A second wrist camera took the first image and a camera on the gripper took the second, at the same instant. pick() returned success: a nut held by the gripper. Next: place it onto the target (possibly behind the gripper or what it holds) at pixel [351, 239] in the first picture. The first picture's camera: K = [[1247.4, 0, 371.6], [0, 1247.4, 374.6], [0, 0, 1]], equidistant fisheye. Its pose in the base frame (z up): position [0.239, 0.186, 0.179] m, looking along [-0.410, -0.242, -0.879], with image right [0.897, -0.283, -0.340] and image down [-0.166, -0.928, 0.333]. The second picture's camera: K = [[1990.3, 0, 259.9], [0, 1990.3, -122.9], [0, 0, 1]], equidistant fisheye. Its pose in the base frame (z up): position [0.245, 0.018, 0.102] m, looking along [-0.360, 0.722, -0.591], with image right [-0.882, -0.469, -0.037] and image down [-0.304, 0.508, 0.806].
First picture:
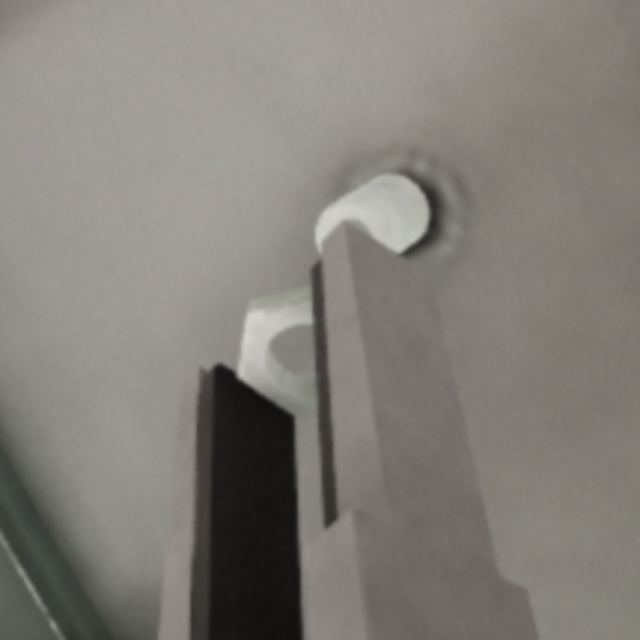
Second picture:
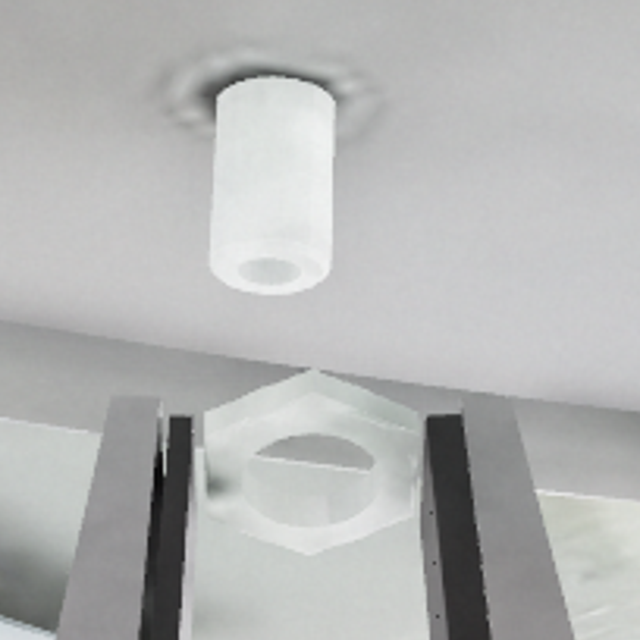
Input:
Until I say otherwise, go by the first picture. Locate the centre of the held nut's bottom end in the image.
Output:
x=314, y=343
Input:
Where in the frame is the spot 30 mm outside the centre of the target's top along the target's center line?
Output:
x=258, y=301
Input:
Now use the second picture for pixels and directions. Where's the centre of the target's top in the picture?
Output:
x=269, y=271
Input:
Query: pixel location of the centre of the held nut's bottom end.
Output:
x=310, y=450
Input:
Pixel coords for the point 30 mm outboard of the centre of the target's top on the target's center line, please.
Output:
x=256, y=591
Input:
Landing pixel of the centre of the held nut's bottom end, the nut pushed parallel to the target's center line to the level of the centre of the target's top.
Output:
x=315, y=237
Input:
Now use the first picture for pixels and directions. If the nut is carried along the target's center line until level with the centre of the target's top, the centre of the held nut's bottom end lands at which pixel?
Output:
x=369, y=298
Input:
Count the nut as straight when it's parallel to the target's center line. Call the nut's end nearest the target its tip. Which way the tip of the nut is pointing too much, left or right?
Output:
It points too much to the left.
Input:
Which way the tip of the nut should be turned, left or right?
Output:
It should be turned to the right.
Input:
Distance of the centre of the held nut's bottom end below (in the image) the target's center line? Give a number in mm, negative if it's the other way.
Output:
8.1
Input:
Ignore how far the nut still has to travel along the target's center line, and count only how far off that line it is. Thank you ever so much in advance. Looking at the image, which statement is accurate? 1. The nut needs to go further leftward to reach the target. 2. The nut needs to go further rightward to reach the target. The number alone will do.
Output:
1
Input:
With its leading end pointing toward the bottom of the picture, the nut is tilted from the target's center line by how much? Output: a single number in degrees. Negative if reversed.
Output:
-18
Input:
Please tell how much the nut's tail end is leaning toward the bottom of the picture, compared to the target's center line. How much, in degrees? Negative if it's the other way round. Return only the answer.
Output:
18
